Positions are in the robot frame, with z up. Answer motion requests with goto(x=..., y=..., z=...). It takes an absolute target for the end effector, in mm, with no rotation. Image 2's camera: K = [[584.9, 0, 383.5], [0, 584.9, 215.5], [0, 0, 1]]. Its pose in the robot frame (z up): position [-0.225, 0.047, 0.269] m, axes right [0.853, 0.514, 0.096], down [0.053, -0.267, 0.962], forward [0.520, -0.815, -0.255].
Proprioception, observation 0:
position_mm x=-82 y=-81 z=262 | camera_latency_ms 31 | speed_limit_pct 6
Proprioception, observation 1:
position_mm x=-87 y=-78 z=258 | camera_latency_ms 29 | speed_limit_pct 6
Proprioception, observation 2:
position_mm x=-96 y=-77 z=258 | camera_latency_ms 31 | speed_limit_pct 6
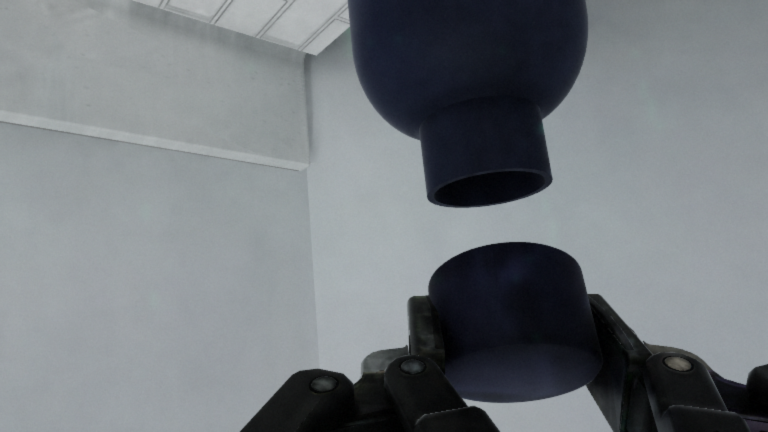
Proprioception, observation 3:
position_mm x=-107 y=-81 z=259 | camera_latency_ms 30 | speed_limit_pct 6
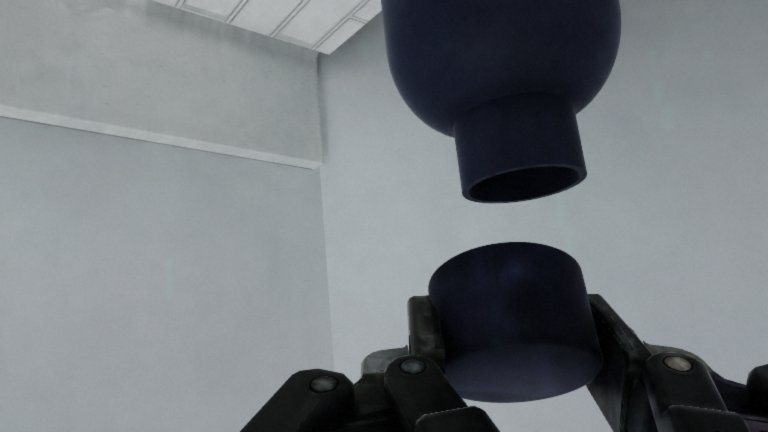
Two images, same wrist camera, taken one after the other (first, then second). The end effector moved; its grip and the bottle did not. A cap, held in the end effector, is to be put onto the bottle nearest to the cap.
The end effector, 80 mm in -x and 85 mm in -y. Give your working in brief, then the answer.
Now at x=-107 y=-81 z=259
Move by x=-80 y=-85 z=0
x: -107 - 80 = -187
y: -81 - 85 = -166
z: 259 + 0 = 259
Final answer: goto(x=-187, y=-166, z=259)
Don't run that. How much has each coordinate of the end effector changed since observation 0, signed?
x=-25 y=0 z=-3
